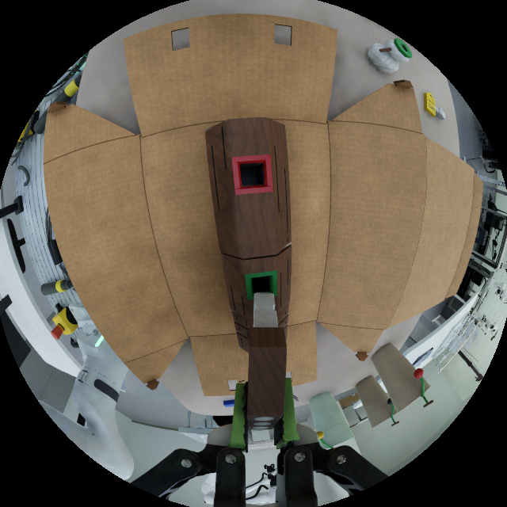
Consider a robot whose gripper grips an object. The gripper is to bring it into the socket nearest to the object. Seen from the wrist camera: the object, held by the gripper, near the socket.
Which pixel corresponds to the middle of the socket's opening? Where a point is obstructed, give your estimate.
(261, 285)
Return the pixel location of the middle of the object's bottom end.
(263, 297)
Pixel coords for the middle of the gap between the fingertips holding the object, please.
(261, 389)
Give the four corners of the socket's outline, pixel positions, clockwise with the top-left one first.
(250, 278), (272, 275), (272, 292), (252, 295)
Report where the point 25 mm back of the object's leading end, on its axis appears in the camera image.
(264, 326)
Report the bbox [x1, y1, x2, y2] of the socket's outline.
[250, 275, 272, 295]
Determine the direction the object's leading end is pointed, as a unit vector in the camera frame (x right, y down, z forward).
[0.01, -0.41, 0.91]
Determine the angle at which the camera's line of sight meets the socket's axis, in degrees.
34.9
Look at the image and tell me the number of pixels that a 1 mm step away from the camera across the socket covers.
1.2
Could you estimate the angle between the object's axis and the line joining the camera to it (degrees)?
38.3
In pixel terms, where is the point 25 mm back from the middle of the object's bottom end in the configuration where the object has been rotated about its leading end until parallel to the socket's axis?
(270, 325)
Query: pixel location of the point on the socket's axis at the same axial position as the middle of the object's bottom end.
(263, 292)
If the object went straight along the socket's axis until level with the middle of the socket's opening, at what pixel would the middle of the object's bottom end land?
(261, 291)
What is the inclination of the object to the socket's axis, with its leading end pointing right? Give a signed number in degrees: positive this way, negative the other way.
7.4
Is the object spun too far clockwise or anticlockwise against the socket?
clockwise
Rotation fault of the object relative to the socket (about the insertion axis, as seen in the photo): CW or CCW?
CW
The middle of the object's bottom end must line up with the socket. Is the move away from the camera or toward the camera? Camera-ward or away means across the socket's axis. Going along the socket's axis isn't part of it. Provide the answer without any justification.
Toward
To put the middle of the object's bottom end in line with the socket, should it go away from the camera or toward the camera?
Toward
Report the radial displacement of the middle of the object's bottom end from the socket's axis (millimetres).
4
